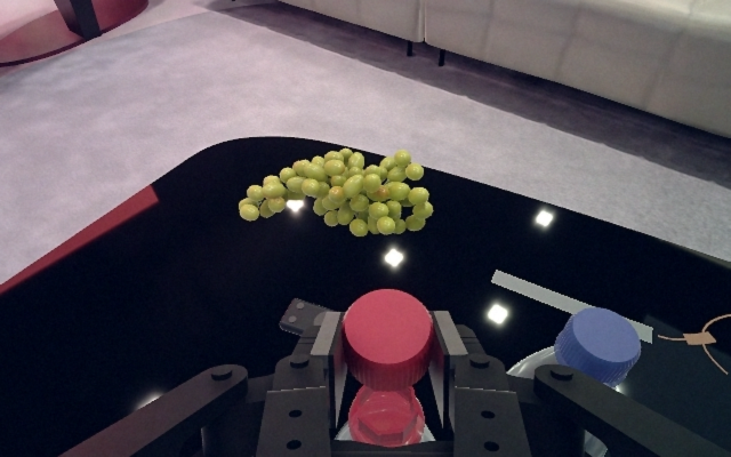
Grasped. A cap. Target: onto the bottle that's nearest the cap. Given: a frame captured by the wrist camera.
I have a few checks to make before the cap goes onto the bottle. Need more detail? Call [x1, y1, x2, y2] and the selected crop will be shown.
[290, 277, 470, 457]
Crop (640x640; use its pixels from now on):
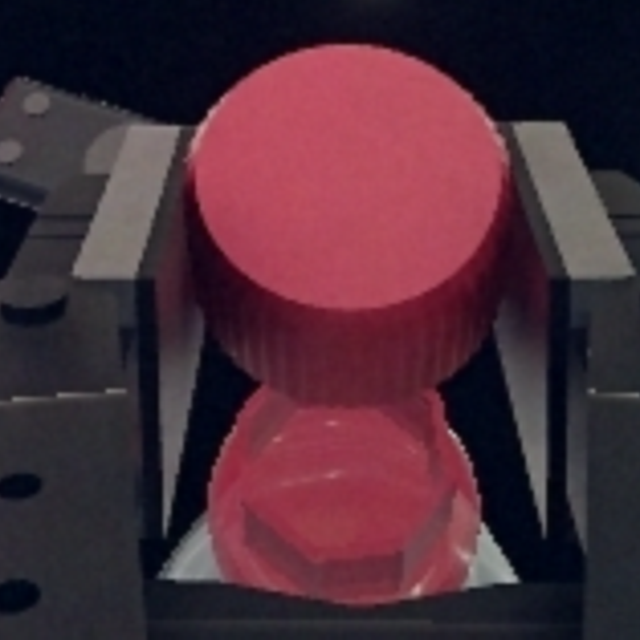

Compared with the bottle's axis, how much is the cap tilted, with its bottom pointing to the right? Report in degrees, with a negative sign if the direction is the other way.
1

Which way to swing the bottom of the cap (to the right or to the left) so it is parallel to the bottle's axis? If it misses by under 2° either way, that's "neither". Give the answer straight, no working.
neither

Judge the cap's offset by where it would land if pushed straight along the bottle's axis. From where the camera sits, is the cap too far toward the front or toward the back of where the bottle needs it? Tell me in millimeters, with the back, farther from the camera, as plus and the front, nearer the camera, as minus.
+4.6 mm

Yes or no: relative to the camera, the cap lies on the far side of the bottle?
Yes
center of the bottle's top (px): (344, 447)
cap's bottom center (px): (348, 256)
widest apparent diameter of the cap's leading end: 315 px
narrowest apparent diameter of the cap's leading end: 285 px
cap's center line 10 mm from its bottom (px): (347, 202)
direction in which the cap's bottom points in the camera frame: [0.04, 0.69, 0.72]
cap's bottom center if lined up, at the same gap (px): (346, 299)
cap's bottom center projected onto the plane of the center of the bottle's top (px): (346, 407)
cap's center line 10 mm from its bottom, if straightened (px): (349, 201)
